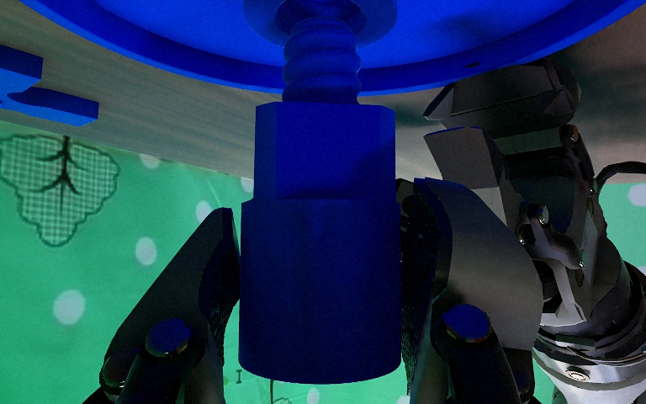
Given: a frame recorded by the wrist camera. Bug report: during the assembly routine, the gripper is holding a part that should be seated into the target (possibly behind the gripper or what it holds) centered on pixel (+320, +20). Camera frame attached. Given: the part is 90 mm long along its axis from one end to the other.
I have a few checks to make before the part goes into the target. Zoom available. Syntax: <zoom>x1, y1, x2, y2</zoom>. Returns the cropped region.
<zoom>160, 0, 520, 360</zoom>
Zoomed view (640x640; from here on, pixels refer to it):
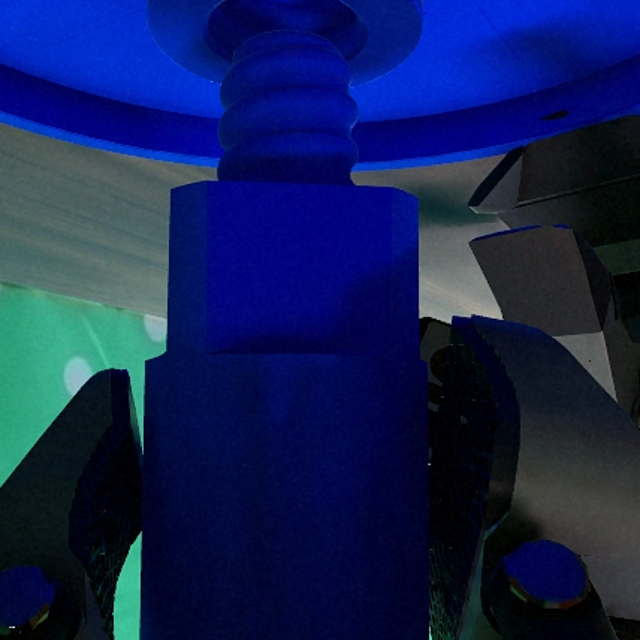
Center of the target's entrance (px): (286, 36)
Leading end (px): (288, 53)
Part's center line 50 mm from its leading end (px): (285, 368)
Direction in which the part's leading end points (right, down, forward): [0.01, -1.00, 0.07]
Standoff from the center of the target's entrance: 3.2 mm
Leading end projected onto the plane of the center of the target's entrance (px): (288, 35)
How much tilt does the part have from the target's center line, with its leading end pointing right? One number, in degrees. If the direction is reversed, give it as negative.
-1
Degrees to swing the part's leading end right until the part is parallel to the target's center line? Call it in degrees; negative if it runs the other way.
+1
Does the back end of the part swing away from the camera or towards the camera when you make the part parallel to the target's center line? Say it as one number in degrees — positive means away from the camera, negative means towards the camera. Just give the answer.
-3
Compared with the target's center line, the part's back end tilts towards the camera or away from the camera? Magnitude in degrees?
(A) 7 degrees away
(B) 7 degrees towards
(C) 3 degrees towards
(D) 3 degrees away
D
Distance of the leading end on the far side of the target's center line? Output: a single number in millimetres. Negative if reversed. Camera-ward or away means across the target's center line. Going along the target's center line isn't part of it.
-0.5
